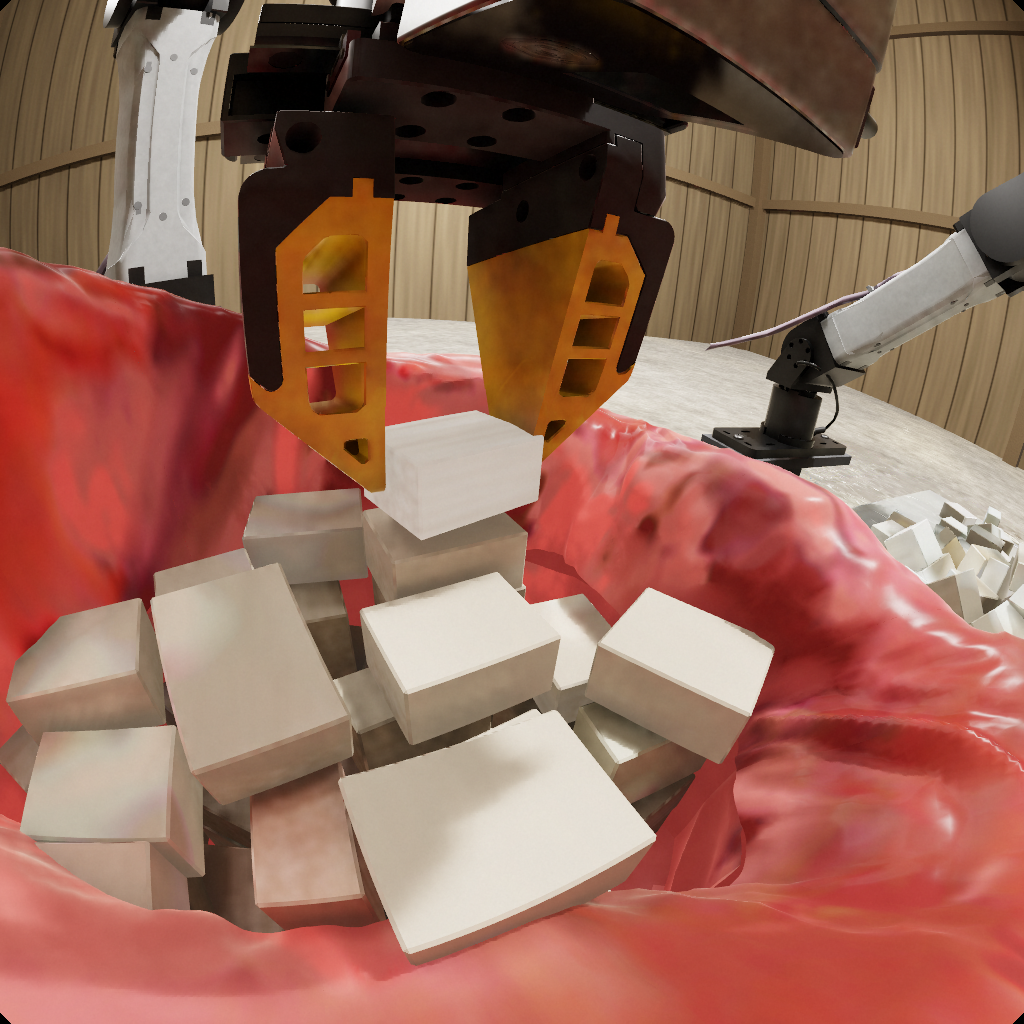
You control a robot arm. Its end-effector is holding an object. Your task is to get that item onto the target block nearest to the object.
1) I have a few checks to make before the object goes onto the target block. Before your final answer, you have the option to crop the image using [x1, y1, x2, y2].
[300, 320, 650, 670]
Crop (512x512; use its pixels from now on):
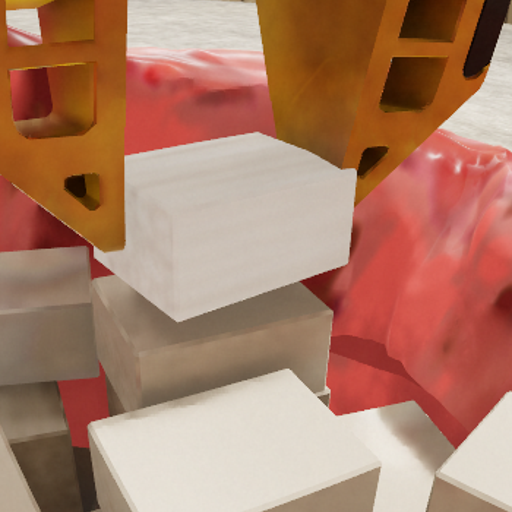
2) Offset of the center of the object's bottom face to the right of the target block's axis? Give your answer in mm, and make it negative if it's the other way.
+2.1
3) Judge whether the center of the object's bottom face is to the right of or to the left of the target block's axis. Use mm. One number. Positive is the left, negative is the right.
-2.1
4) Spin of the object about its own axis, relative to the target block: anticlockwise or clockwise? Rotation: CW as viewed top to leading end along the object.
Anticlockwise
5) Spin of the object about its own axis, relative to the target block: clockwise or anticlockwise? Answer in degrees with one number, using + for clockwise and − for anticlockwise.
-12
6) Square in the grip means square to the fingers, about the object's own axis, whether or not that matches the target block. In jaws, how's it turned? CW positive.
-12°
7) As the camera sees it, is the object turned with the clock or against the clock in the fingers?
against
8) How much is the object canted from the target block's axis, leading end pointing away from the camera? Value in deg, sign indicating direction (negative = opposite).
-1
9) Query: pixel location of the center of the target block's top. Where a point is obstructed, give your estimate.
[208, 293]
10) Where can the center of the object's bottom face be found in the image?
[221, 262]
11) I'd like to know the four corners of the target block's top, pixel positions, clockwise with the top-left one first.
[88, 277], [264, 246], [337, 310], [134, 356]
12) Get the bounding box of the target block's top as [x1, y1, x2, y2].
[88, 246, 337, 356]
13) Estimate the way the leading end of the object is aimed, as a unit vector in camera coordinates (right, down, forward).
[-0.07, 0.89, 0.45]
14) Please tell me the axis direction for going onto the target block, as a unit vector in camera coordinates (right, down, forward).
[-0.08, 0.88, 0.46]
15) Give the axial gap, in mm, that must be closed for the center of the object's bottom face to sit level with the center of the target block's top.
5.9 mm
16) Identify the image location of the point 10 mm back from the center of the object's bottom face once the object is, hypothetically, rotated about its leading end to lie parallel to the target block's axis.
[222, 207]
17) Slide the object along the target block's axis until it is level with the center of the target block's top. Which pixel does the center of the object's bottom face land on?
[220, 292]
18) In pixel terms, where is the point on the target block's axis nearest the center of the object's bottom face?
[208, 263]
